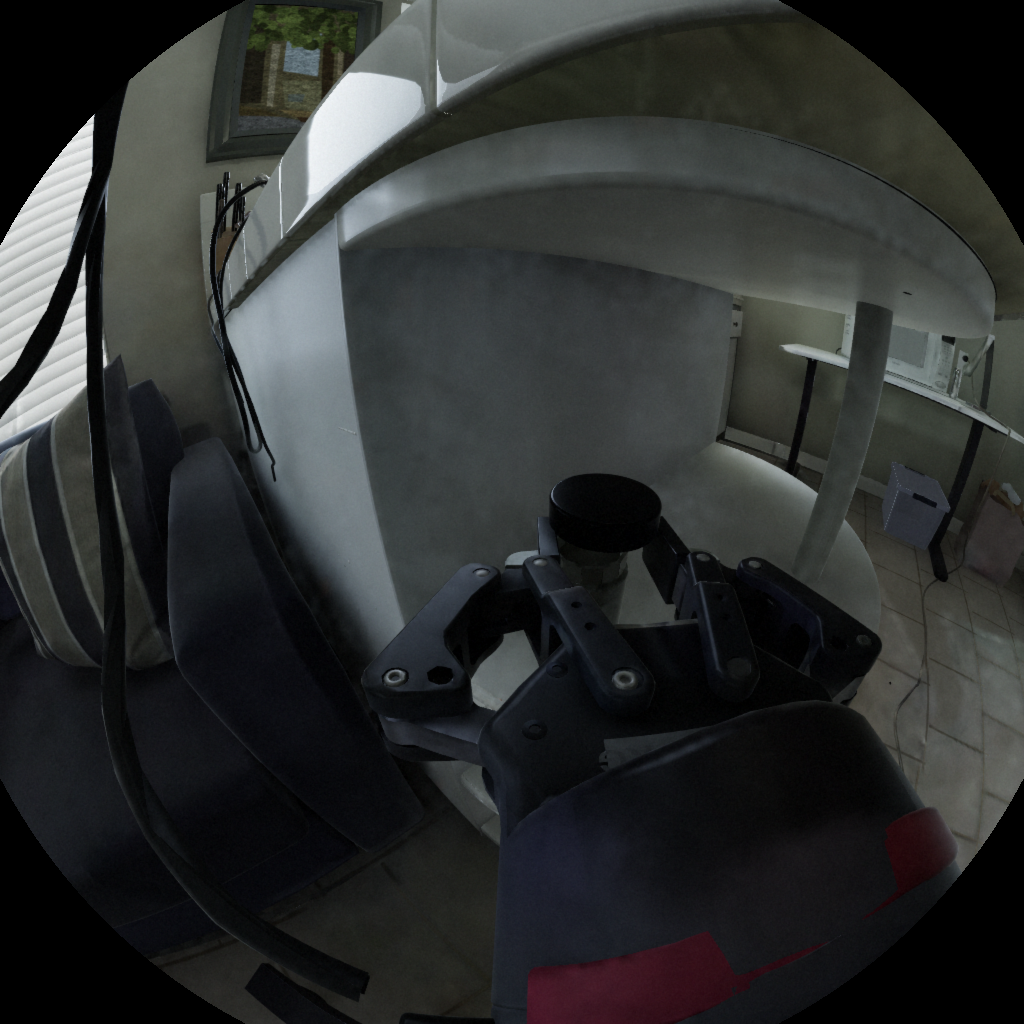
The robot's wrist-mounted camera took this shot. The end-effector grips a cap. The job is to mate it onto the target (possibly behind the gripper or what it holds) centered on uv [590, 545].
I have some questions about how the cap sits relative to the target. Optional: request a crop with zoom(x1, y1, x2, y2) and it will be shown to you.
zoom(500, 450, 770, 720)
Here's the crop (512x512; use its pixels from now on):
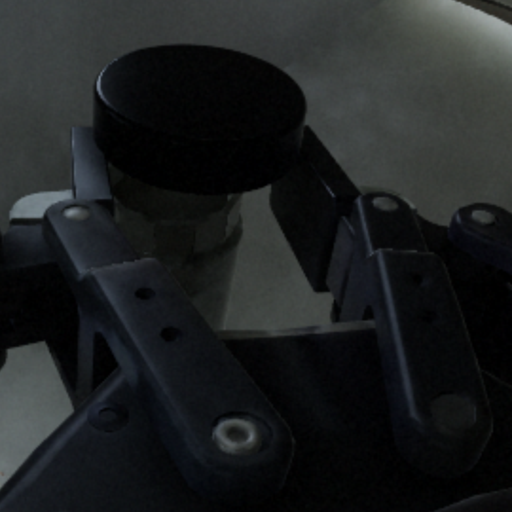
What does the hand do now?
Move the cap 5 mm to the left and 28 mm further from the camera. Then guide it straight on.
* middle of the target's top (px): (171, 180)
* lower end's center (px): (196, 135)
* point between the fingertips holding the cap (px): (187, 164)
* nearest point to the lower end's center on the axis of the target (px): (180, 75)
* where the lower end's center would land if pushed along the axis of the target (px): (183, 248)
